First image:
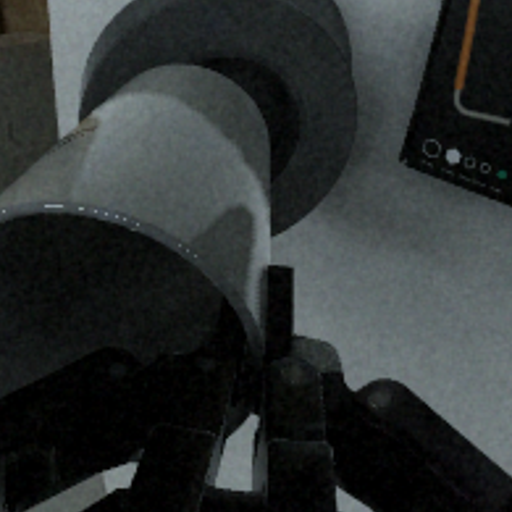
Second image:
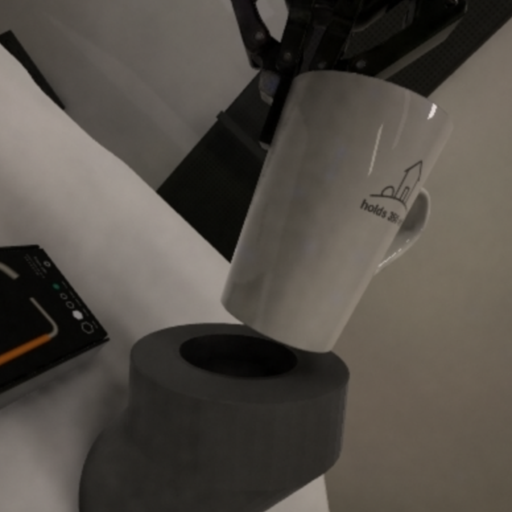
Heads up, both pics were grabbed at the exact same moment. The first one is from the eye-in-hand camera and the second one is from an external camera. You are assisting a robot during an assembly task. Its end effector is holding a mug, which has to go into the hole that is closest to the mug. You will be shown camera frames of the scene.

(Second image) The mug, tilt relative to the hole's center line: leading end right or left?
left
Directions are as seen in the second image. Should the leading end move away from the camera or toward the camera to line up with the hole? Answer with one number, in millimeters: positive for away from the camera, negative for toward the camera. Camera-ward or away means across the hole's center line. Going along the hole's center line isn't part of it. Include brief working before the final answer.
The second image: leading end at (274, 320), hole at (237, 352)
The first image: leading end at (184, 145), hole at (223, 134)
Let g be the gap along the axis, d the offset away from the second image's camera, and s the offset to the right in the second image
s ≈ 20.7 mm
In the second image it looks 20.2 mm out along the axis: 0.94 g + 0.34 d - 0.02 s = 20.2
In the first image it looks -2.1 mm out along the axis: 0.45 g + 0.83 d - 0.32 s = -2.1
Solving: g = 24.8 mm, d = -8.0 mm
Final answer: 8.0
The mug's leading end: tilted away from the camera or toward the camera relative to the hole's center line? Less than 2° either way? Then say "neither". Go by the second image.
away
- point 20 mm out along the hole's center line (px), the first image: (231, 153)
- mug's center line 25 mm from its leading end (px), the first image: (172, 172)
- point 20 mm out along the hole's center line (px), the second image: (239, 320)
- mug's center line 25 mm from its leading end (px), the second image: (291, 281)
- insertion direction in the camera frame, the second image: [-0.06, 0.99, 0.08]
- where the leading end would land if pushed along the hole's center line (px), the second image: (271, 361)
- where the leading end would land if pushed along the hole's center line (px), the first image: (177, 121)
